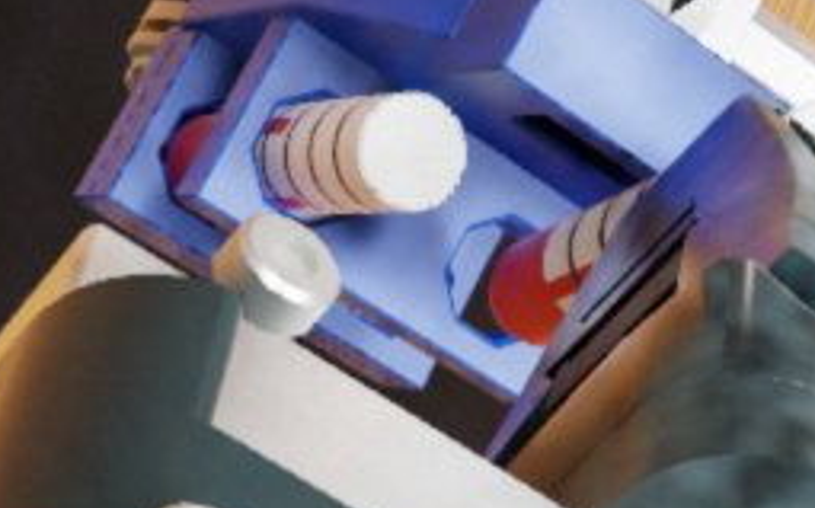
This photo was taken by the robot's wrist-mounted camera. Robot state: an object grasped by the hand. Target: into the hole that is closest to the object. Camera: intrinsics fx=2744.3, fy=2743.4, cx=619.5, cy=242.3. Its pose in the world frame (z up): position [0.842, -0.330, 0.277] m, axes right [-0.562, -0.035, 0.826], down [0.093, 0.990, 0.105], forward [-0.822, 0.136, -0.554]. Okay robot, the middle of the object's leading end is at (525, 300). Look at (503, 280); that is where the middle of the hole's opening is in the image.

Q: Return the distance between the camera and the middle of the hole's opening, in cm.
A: 23.2 cm

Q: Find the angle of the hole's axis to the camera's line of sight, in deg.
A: 26.9

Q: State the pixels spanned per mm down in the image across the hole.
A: 11.8

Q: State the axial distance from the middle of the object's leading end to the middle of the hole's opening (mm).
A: 9.0

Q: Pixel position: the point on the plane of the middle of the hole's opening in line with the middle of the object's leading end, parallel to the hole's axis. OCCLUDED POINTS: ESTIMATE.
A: (476, 298)

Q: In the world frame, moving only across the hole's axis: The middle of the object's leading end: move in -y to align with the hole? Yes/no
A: yes

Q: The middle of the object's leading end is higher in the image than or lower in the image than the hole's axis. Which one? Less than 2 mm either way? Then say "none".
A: none

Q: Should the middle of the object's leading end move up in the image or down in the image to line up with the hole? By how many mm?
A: 1.5 mm up

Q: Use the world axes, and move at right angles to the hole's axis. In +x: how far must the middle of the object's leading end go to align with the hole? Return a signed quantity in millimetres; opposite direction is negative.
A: -2.5

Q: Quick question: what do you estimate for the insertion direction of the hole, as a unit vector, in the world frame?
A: [-0.44, 0.13, -0.89]

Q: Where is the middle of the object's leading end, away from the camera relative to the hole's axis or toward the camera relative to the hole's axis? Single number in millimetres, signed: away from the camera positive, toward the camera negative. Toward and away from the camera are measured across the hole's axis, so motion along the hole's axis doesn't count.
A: -2.6

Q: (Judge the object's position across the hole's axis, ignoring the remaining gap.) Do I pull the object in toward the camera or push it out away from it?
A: Push it out away from the camera, 2.6 mm.

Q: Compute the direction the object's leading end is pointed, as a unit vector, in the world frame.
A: [-0.41, 0.35, -0.84]

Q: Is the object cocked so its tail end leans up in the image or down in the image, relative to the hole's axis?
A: up

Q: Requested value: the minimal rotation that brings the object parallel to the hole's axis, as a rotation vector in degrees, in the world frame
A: [-11, 1, 6]
